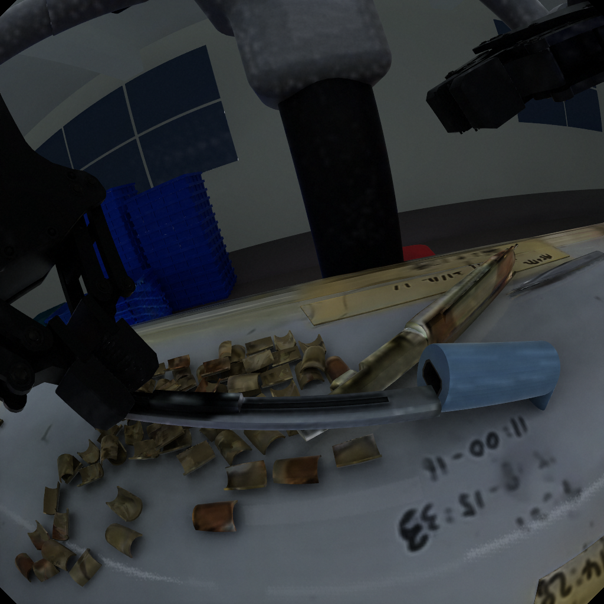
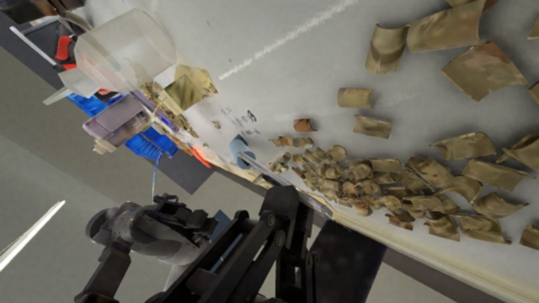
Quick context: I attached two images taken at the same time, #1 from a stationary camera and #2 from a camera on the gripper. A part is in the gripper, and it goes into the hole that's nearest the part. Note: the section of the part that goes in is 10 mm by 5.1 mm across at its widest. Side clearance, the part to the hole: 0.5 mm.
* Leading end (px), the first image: (434, 400)
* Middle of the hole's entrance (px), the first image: (431, 378)
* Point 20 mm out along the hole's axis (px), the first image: (366, 380)
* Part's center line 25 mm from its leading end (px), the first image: (341, 410)
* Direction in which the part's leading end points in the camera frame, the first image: [1.00, -0.06, -0.06]
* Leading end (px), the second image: (242, 155)
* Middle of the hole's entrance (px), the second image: (246, 160)
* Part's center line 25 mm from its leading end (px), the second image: (252, 162)
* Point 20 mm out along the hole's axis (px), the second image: (252, 167)
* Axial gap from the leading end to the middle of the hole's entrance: 2.7 mm
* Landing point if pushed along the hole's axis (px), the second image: (241, 154)
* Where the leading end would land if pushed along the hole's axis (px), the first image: (443, 399)
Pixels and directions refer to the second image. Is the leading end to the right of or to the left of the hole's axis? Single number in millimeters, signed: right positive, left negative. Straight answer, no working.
-5.1
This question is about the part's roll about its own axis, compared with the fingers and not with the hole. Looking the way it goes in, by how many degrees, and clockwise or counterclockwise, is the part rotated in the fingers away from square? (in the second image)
It's rotated 6° counterclockwise away from square.
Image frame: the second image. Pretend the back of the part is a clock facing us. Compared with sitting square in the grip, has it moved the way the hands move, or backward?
It has moved backward, 6°.
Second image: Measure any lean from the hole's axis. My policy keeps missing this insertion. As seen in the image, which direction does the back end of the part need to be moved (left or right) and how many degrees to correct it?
Left, 8 degrees
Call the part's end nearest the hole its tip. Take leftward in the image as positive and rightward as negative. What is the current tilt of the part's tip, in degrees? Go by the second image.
8°
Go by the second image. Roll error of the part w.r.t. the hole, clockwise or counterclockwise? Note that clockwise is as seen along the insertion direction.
Counterclockwise
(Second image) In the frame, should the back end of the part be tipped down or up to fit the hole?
down
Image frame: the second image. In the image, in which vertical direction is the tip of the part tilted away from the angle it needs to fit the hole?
Down
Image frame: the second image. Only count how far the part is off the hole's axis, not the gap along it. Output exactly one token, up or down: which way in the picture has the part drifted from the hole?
up
